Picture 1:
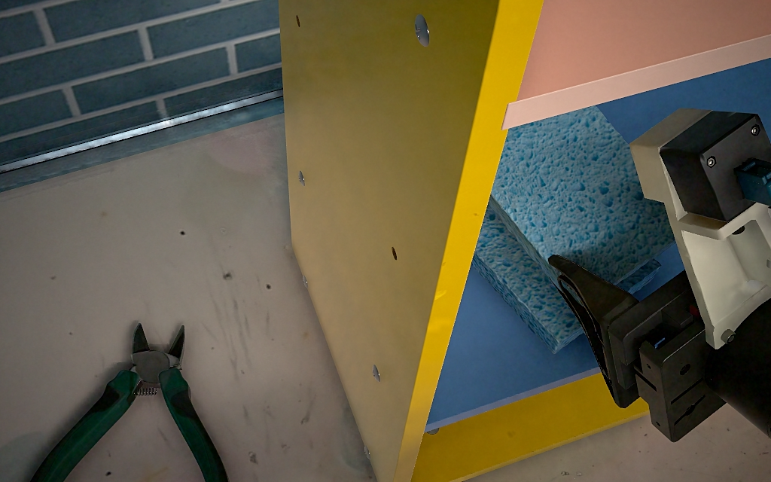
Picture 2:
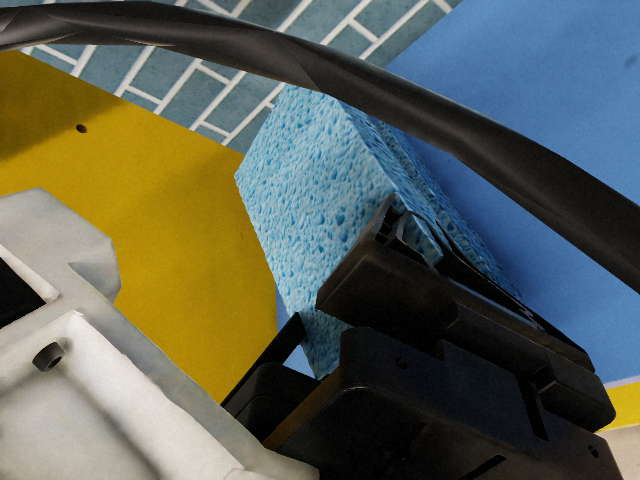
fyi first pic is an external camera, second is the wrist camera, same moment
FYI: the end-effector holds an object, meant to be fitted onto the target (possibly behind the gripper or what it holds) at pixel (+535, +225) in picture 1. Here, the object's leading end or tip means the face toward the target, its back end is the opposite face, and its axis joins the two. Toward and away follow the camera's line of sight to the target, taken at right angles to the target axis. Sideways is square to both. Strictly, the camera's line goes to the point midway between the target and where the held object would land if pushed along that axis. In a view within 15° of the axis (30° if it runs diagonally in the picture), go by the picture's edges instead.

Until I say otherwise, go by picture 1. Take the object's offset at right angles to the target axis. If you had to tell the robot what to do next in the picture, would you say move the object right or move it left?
I'd say move it left.
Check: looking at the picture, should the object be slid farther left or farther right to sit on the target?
Farther left
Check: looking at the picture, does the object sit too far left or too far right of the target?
Too far right
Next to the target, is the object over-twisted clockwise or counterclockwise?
clockwise
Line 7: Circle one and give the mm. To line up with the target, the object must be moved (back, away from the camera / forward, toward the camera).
Forward, toward the camera, 7 mm
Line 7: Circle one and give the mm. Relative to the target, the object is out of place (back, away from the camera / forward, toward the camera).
Back, away from the camera, 7 mm
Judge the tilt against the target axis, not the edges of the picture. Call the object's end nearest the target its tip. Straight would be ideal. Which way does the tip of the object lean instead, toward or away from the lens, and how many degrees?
Away from the lens, 10°
